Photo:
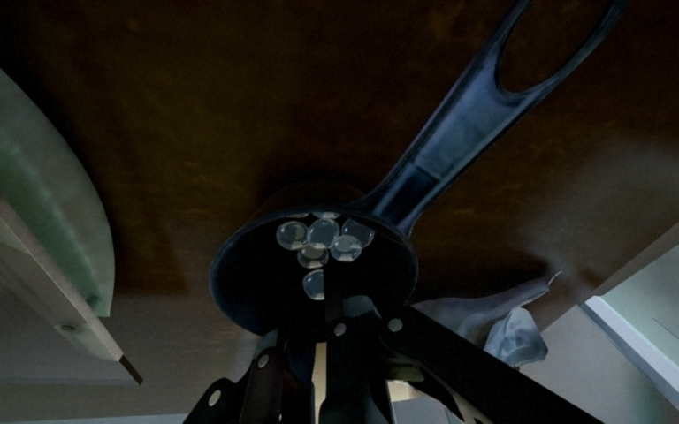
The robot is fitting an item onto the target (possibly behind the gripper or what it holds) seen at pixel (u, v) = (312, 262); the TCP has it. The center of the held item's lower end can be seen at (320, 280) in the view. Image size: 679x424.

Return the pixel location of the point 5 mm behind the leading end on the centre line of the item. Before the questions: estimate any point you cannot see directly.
(320, 286)

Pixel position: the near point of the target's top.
(312, 256)

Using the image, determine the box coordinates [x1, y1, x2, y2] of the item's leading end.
[304, 267, 336, 292]

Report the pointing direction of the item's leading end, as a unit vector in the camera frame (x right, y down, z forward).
[-0.08, -0.43, 0.90]

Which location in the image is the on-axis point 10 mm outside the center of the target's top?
(312, 276)

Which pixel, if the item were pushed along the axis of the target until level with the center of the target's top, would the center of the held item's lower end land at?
(320, 265)

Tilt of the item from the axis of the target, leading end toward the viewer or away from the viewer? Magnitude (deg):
away, 10.0 deg

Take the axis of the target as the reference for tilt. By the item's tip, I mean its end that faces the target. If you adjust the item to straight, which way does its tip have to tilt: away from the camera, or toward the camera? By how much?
Toward the camera, 10.0 degrees

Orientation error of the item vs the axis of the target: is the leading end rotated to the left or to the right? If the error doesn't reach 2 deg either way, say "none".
none

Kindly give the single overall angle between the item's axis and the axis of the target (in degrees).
10.0 deg
